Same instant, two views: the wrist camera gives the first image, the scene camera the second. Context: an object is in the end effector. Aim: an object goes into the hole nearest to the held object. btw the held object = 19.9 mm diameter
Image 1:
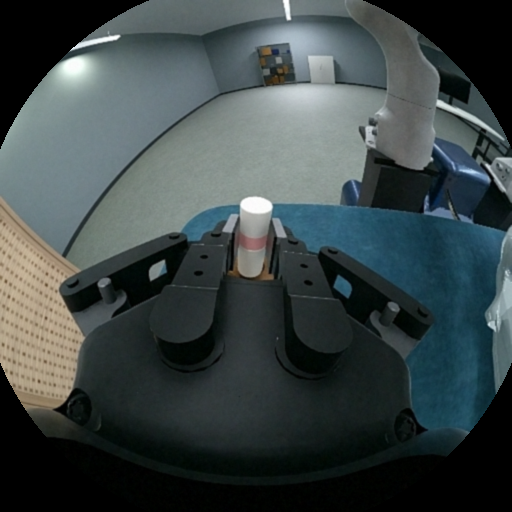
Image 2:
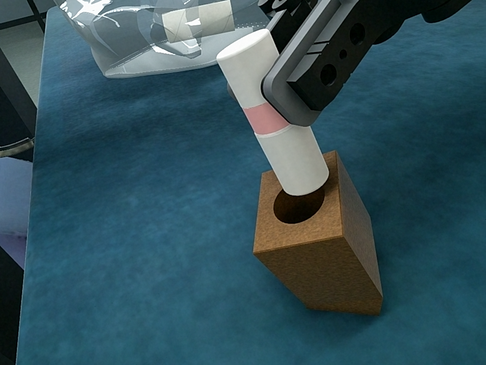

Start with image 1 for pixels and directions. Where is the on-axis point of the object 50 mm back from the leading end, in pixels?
(255, 217)

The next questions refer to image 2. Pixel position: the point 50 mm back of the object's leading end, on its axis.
(254, 70)

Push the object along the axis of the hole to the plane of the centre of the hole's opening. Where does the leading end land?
(310, 187)

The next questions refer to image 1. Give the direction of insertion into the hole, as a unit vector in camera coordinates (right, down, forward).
[0.02, 0.80, 0.60]

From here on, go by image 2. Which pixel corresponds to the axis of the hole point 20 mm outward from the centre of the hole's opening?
(276, 170)

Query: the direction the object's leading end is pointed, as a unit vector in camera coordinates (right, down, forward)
[0.45, 0.76, 0.48]

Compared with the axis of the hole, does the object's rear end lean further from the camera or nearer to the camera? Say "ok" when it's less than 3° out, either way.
Further

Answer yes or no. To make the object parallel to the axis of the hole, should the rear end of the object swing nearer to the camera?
Yes

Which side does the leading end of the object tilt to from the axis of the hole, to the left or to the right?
Left

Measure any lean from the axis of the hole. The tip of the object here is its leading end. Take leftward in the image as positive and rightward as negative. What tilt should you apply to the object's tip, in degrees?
-7°

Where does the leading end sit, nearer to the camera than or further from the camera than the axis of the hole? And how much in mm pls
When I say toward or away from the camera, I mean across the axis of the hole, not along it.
Further, 2.3 mm

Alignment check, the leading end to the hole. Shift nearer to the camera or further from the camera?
Nearer

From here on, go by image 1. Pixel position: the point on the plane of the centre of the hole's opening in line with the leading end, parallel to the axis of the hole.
(250, 272)

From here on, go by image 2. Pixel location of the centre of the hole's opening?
(298, 200)

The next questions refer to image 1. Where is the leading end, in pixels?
(249, 268)

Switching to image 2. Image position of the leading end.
(306, 180)

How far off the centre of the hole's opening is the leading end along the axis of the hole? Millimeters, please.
4.7 mm

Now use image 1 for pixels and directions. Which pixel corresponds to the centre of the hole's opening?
(251, 266)

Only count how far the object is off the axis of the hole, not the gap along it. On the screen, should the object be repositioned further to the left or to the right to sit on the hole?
It should be repositioned further to the right.

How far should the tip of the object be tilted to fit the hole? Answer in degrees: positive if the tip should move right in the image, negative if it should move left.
+6°

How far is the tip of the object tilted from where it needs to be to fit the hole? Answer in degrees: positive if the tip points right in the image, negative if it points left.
-6°

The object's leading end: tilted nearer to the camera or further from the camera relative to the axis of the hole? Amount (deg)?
Further, 10°

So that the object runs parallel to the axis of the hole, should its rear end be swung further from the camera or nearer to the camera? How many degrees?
Further, 10°
